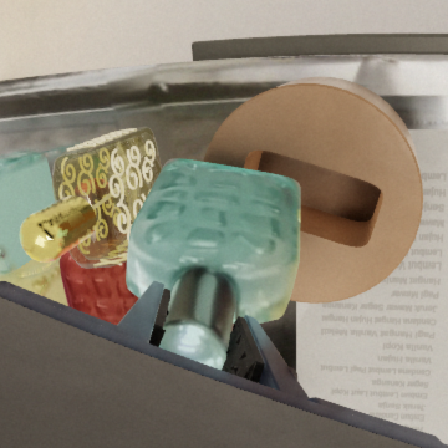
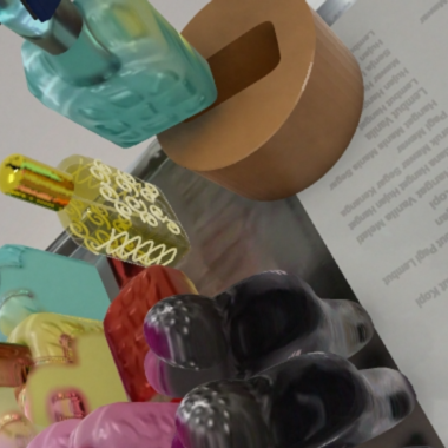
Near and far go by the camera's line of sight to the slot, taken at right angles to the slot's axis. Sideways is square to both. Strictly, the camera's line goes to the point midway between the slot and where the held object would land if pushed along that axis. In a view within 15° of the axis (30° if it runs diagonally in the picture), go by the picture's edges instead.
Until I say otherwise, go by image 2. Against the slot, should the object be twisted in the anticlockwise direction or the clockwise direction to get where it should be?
clockwise

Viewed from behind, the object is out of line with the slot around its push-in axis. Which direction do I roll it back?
Clockwise

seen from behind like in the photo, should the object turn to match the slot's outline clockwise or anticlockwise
clockwise

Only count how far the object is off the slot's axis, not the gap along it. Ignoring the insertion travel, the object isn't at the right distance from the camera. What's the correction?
Bring it closer to the camera.

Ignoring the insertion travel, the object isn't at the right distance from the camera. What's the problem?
It's too far from the camera.

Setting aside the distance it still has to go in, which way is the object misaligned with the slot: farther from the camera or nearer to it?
Farther

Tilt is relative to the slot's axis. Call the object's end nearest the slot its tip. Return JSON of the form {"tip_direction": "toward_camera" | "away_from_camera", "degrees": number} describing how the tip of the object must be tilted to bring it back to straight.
{"tip_direction": "toward_camera", "degrees": 13}

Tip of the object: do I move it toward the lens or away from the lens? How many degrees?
Toward the lens, 13°

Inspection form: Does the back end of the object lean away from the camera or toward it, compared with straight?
The back end leans 13° toward the camera.

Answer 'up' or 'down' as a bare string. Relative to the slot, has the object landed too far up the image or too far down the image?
down

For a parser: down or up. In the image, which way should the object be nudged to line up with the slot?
up

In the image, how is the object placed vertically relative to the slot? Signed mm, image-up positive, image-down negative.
-30.0 mm
